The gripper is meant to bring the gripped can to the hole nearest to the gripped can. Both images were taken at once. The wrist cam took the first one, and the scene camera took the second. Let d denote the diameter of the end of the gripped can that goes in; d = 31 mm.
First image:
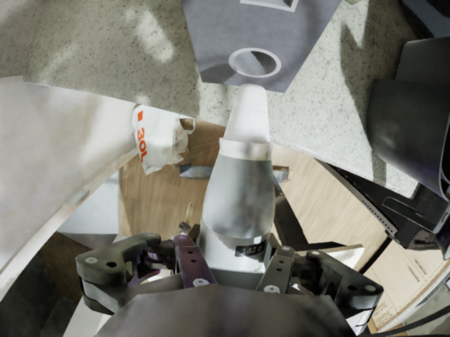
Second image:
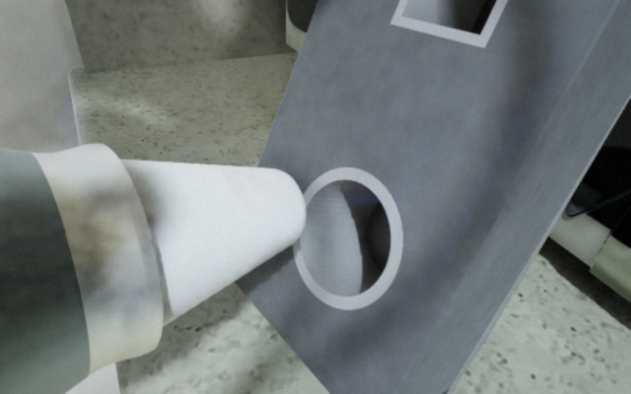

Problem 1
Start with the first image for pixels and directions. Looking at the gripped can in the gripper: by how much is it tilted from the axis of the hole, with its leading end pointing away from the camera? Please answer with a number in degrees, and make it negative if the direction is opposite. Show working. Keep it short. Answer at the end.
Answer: If it were straight, the gripped can would be seen about 61° from end-on
It's seen about 77° from end-on
Its tail end leans 77 - 61 = 16° further from the camera, so its leading end points nearer to the camera
Answer: -16
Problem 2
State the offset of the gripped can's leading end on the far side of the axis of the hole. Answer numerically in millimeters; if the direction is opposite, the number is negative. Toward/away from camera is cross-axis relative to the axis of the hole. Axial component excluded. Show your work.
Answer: The first image: leading end at [252, 85], hole at [254, 64]
The second image: leading end at [287, 205], hole at [341, 237]
Let g be the gap along the axis, d the offset away from the first image's camera, and s the offset to the right in the first image
s ≈ -0.1 mm
In the first image it looks 14.9 mm out along the axis: 0.82 g + 0.58 d = 14.9
In the second image it looks -7.9 mm across the axis (down is positive): 0.88 d + 0.47 s = -7.9
Solving: g = 24.5 mm, d = -8.9 mm
Answer: -8.9
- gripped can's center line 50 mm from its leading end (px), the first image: [244, 158]
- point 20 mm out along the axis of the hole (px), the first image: [252, 86]
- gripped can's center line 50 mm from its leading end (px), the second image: [35, 270]
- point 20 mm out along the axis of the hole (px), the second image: [290, 238]
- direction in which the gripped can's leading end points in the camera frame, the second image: [0.74, -0.19, 0.65]
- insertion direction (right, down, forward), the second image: [0.68, 0.06, 0.73]
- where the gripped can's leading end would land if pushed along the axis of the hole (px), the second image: [351, 208]
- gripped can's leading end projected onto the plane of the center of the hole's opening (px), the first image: [255, 57]
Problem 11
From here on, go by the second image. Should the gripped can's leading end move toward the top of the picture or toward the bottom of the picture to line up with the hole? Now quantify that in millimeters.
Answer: down, 8.1 mm
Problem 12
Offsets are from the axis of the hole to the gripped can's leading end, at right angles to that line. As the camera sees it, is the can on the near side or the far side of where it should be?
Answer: the near side
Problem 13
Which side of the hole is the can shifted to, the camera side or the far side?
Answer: The camera side, 3.7 mm.
